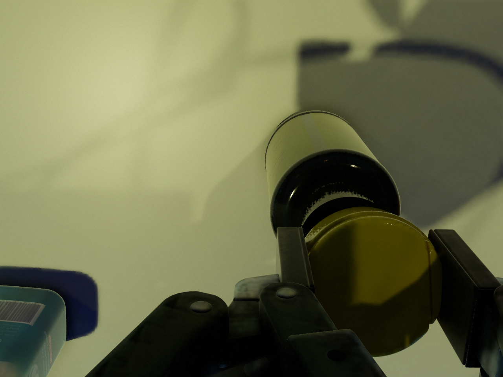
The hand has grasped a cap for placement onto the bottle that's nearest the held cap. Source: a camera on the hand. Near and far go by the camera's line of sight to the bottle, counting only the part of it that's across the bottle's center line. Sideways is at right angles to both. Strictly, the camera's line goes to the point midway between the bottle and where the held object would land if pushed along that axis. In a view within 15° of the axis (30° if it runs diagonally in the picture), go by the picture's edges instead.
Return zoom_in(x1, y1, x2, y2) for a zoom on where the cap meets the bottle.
zoom_in(260, 120, 500, 360)
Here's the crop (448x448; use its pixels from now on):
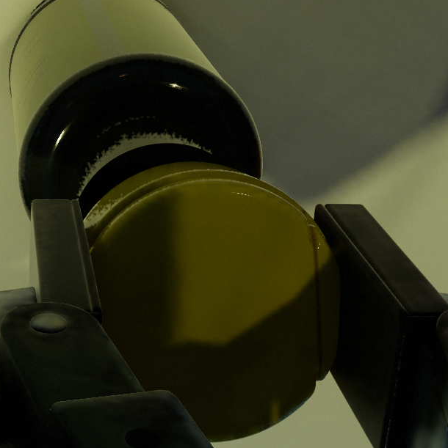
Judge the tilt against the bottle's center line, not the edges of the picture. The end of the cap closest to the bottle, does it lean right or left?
It leans left.
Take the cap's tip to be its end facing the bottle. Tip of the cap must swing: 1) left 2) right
2
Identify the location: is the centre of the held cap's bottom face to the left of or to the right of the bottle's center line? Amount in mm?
0.5 mm right
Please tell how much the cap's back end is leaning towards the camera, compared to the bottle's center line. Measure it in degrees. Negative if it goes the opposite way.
11
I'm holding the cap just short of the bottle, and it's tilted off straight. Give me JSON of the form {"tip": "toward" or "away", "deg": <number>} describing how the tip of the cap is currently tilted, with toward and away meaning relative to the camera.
{"tip": "away", "deg": 11}
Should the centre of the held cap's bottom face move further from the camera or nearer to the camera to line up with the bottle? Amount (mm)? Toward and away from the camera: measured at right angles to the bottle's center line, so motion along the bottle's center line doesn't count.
0.2 mm further
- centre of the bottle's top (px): (162, 227)
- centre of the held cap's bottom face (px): (188, 284)
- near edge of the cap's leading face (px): (140, 171)
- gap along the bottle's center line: 23.2 mm
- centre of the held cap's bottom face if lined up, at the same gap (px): (185, 287)
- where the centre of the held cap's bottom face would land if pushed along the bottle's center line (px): (164, 225)
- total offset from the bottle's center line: 0.6 mm
